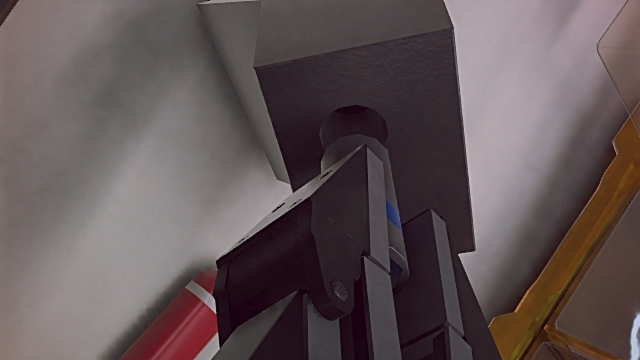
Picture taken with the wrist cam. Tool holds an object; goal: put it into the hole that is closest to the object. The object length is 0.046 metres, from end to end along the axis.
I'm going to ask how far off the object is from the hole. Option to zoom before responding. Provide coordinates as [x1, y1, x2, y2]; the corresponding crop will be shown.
[280, 60, 440, 220]
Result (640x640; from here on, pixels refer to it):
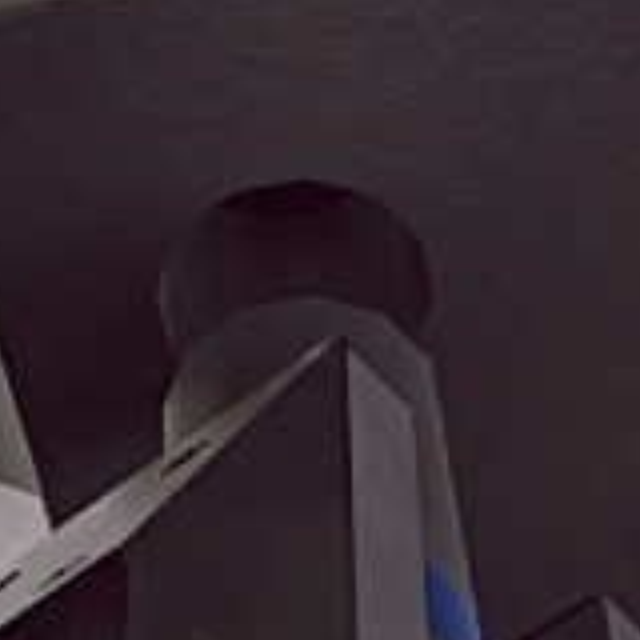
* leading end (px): (302, 411)
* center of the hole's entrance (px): (295, 296)
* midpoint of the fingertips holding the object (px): (341, 625)
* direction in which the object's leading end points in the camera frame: [-0.01, -0.58, 0.82]
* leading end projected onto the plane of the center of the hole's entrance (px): (292, 307)
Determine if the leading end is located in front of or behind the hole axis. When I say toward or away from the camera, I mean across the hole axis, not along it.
behind
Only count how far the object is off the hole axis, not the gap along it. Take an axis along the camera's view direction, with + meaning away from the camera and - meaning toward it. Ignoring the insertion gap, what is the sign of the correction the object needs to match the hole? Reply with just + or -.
-
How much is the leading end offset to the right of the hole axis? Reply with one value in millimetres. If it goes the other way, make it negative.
0
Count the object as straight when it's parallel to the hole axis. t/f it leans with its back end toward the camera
true
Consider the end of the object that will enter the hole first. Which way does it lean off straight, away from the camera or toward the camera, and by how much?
Away from the camera, 3°
